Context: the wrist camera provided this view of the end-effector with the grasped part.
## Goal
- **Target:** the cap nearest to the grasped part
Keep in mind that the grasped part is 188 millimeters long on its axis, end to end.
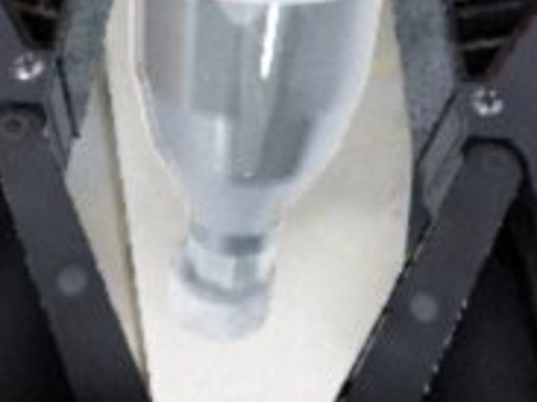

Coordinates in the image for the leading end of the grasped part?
x=231, y=255
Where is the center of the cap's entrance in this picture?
x=223, y=263
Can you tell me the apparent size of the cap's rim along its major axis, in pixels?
90 px
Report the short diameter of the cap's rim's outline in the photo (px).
67 px
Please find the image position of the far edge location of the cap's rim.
x=226, y=230
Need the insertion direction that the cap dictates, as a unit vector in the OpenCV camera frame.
[-0.07, 0.88, 0.47]
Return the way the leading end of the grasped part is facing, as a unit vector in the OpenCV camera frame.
[-0.07, 0.88, 0.47]
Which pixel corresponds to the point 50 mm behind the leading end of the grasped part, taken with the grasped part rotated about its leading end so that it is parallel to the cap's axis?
x=245, y=105
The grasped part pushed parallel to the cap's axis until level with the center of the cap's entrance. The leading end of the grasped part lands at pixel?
x=230, y=263
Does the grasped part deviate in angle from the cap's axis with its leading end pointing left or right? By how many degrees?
0 degrees
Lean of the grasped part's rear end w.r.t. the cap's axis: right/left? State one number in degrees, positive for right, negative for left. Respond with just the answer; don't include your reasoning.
0
